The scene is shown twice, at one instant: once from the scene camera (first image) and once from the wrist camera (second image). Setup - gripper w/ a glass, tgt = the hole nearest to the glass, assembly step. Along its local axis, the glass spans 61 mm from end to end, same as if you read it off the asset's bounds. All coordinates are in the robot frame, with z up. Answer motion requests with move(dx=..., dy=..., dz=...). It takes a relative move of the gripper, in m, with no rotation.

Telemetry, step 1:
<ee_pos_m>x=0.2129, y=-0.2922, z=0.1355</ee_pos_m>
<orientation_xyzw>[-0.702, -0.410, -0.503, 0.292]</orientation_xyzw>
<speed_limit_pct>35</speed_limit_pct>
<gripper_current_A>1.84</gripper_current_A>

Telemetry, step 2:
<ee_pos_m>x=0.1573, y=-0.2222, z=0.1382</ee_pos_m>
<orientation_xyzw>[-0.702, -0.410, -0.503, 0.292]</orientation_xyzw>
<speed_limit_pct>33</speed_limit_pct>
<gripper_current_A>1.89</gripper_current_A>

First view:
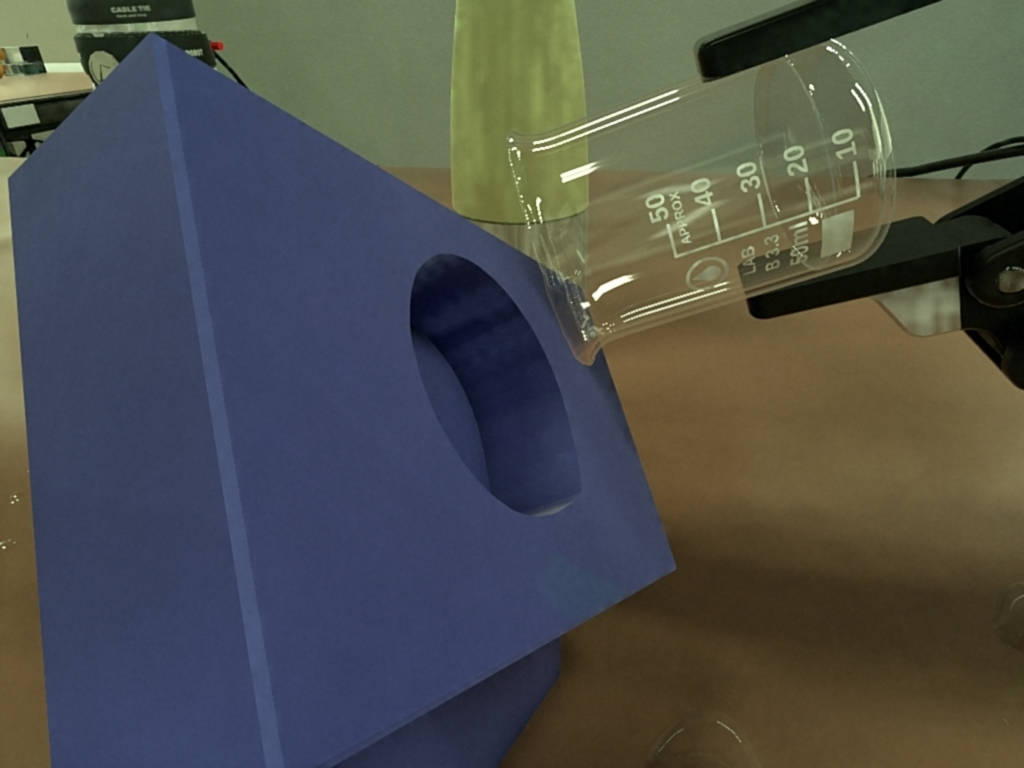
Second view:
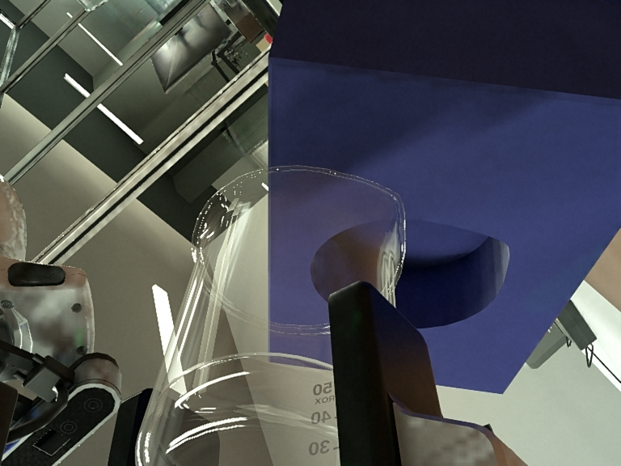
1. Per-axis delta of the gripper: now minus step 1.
x=-0.0556, y=0.0700, z=0.0027
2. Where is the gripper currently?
x=0.1573, y=-0.2222, z=0.1382
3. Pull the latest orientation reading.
[-0.702, -0.410, -0.503, 0.292]
